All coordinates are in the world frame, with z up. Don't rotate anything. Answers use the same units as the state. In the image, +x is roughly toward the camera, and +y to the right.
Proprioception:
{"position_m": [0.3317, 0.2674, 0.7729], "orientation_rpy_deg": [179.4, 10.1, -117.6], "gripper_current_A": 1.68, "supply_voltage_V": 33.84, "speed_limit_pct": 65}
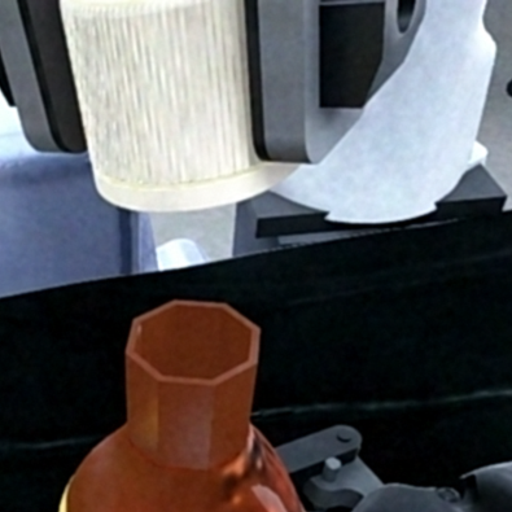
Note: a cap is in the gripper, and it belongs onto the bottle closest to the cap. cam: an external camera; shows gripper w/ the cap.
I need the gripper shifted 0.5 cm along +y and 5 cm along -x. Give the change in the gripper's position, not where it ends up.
[-0.0500, 0.0050, 0.0000]

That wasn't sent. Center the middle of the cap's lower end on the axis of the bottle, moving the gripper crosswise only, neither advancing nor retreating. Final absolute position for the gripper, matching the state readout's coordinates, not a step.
[0.3315, 0.2676, 0.7729]
